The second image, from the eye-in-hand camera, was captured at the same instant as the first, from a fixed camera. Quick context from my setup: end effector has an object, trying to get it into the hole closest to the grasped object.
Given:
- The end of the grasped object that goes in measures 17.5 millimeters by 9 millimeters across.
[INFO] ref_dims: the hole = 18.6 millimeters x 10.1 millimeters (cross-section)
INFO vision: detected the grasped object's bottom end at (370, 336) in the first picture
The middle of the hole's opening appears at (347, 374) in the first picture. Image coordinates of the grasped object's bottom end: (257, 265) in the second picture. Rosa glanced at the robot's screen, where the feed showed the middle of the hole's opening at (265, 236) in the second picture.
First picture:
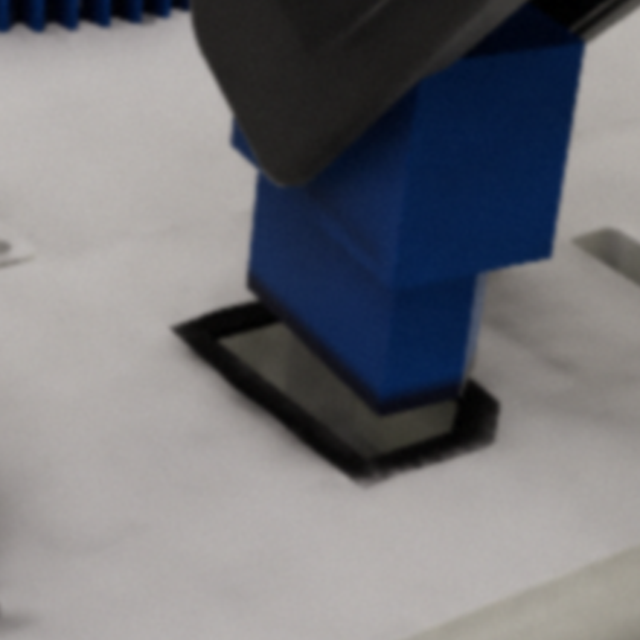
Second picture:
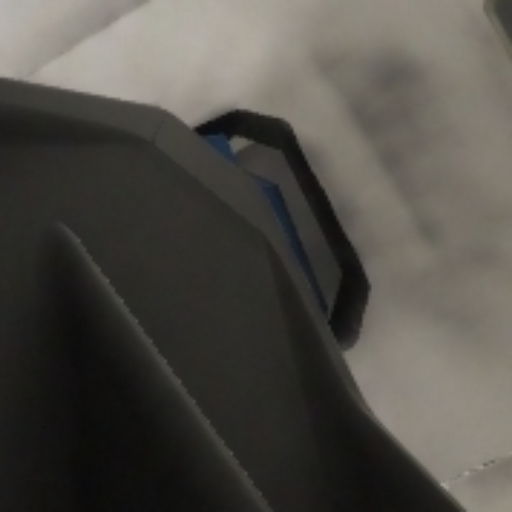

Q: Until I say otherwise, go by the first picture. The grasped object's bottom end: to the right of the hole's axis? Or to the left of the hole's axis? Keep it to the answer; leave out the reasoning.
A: Right
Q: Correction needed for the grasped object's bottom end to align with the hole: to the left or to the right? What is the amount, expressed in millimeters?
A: 1 mm left
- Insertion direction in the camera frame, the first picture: [-0.14, 0.91, 0.40]
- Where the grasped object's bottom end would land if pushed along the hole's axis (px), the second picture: (275, 260)
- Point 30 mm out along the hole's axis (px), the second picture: (99, 278)
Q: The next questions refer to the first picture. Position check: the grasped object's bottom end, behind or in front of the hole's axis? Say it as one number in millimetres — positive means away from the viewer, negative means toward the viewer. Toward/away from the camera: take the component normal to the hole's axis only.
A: -2
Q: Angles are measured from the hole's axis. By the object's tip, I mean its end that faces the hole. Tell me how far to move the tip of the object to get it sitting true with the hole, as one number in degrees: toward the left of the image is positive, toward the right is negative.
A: -2°
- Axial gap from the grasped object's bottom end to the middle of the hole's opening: 4 mm
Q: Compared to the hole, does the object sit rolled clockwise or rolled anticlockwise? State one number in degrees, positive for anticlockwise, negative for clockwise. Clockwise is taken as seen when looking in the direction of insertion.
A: -5
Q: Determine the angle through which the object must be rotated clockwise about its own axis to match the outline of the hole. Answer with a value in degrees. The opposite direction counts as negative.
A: -5
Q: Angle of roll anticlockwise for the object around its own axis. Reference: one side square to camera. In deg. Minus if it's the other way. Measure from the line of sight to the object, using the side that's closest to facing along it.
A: 34
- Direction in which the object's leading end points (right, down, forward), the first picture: [-0.17, 0.90, 0.40]
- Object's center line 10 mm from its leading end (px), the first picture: (387, 201)
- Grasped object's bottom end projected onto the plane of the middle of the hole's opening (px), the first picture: (365, 390)
